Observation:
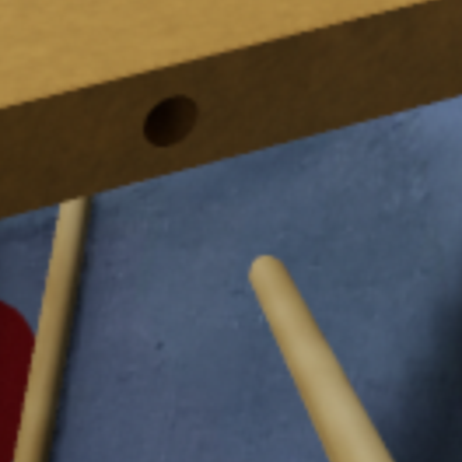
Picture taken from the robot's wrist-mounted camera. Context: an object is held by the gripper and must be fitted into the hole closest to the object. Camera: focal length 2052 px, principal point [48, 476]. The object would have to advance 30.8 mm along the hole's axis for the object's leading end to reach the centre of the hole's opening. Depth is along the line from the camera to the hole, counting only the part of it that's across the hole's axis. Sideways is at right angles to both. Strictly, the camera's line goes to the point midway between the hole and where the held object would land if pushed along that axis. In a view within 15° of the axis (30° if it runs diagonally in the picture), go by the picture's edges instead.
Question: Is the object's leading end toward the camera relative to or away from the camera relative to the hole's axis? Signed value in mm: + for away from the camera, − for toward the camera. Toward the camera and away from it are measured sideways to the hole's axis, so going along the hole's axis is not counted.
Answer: -5.0
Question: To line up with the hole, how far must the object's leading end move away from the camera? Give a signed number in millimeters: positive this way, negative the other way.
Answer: 5.0
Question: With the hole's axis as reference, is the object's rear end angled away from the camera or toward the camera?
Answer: Toward
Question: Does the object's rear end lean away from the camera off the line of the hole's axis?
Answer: No
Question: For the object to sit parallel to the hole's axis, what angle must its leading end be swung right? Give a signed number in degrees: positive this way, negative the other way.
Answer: -6.3
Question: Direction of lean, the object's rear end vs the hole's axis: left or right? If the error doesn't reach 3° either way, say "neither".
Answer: Left
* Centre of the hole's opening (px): [170, 121]
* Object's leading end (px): [264, 266]
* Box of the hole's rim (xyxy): [143, 95, 197, 146]
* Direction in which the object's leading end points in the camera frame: [-0.17, -0.59, 0.79]
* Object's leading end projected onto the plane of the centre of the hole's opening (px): [139, 106]
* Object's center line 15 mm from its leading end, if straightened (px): [333, 356]
